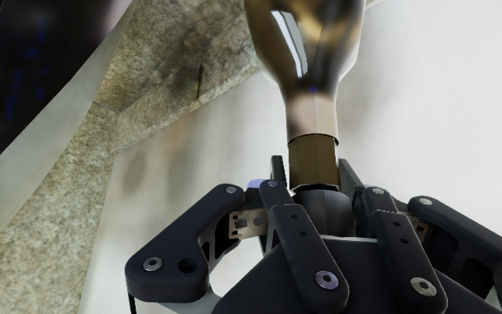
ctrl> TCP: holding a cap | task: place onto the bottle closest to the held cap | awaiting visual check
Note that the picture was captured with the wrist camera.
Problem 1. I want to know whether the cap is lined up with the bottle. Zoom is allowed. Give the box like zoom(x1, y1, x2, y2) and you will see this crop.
zoom(260, 140, 370, 250)
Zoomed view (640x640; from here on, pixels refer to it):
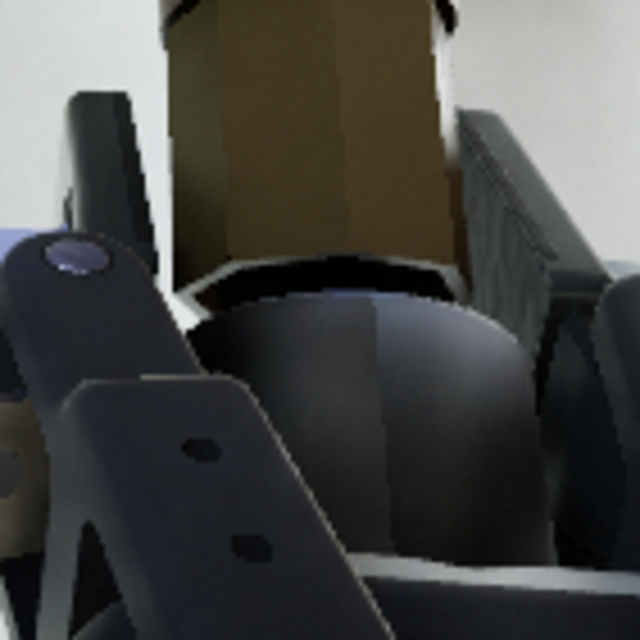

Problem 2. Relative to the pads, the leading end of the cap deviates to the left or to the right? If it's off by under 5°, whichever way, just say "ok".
ok

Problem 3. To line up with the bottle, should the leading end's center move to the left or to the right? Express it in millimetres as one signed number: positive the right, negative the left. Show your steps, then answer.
Leading end at (338, 362), bottle at (323, 298)
Gap along the axis ≈ 5.5 mm
Pushed straight on, it lands at (334, 299)
Its miss has a component of 10.8 px to the right
Scale that way ≈ 11.84 px/mm
Offset = 10.8 / 11.84 = 0.9 mm
Answer: -0.9

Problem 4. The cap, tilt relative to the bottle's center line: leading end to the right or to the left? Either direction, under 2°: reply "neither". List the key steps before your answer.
Leading end at (338, 362)
10 mm back along its center line: (345, 476)
If it were straight, that would be at (346, 481)
The difference has a component of 0.7 px to the left
At about 12.46 px/mm, that's 0.7 / 12.46 = 0.1 mm
Its rear end leans asin(0.1 / 10) = 1° that way, so its leading end points to the right
Answer: neither

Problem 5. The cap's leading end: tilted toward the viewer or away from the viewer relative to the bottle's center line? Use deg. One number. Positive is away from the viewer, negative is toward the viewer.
9

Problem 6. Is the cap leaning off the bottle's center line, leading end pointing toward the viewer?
no
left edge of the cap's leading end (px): (157, 366)
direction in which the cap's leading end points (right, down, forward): [0.07, -0.85, 0.53]
